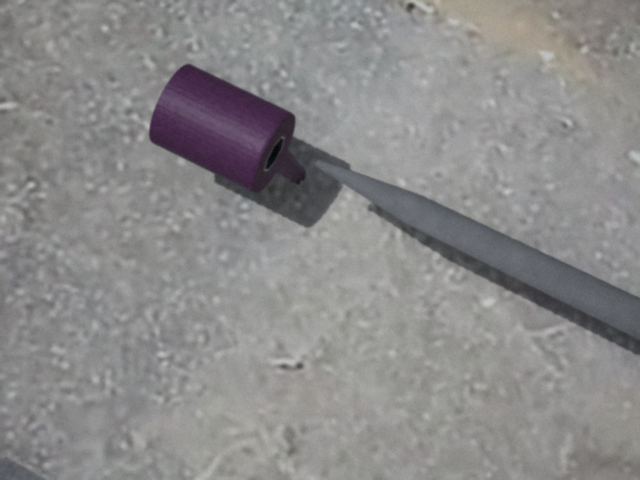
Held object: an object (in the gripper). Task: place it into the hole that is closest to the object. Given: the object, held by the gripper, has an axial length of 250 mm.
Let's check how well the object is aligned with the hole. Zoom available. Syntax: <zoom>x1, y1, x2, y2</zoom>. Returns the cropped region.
<zoom>210, 50, 430, 270</zoom>
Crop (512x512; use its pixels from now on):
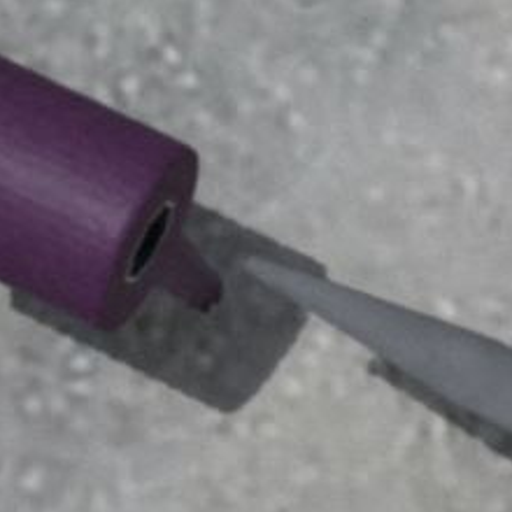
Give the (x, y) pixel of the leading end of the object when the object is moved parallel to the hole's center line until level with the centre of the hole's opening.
(159, 218)
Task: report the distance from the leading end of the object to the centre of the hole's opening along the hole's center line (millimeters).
10.3 mm
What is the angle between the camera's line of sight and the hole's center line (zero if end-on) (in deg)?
76°
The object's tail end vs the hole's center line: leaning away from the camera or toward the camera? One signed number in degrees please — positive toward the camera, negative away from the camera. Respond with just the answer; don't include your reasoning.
0
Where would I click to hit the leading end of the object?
(249, 261)
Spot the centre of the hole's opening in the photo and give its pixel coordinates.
(150, 241)
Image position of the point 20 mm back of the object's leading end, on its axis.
(427, 348)
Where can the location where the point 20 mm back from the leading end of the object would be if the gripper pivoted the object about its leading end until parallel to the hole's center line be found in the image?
(427, 348)
